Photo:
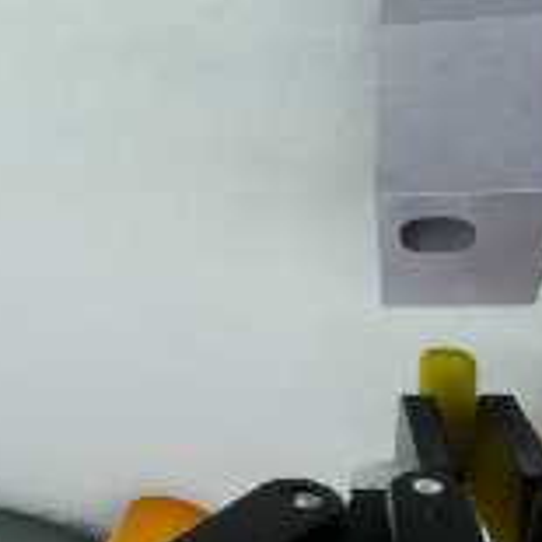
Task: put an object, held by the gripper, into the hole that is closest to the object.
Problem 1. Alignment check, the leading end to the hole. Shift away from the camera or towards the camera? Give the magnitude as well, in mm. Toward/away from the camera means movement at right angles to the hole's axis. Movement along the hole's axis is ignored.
5.9 mm towards
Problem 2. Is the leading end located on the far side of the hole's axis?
yes
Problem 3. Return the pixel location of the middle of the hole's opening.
(436, 236)
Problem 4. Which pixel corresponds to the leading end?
(447, 354)
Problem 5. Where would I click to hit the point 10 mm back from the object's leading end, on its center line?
(447, 397)
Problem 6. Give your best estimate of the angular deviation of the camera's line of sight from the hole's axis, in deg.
61
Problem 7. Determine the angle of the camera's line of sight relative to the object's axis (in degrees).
69
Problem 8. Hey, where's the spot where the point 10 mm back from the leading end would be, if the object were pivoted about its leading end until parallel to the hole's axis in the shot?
(448, 397)
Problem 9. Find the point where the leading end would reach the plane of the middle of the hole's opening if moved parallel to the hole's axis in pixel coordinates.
(445, 248)
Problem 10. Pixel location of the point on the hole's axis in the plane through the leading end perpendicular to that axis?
(438, 344)
